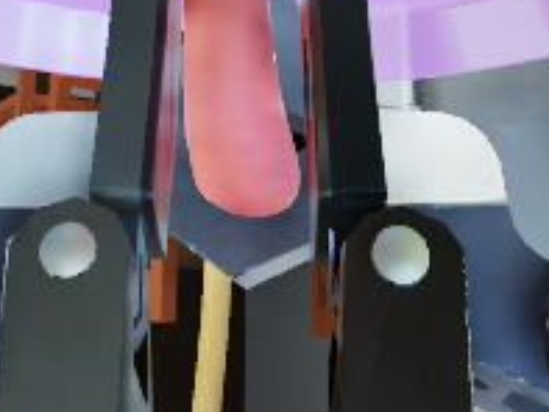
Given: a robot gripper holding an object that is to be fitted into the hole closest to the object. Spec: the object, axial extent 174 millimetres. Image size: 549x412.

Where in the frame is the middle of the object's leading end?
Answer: (248, 211)
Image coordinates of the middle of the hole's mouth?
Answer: (245, 129)
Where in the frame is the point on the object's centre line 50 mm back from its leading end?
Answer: (243, 86)
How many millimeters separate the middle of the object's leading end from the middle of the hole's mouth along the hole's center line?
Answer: Hard to tell when looking along the axis: about 0 to 16 mm. A look from the side would help.
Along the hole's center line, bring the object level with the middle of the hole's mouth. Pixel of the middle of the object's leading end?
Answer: (248, 211)
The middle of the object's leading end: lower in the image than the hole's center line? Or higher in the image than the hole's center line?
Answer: lower
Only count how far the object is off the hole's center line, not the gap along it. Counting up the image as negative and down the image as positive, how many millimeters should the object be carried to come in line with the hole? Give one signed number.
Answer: -15.6 mm
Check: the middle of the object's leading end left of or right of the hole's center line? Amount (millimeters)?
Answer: right, 0.4 mm
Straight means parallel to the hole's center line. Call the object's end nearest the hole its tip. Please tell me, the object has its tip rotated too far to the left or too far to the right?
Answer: Too far to the left.
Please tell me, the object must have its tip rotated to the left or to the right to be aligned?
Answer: To the right.
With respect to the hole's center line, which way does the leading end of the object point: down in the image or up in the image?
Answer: down
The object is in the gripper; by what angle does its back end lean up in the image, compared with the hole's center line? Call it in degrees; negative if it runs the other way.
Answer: 15
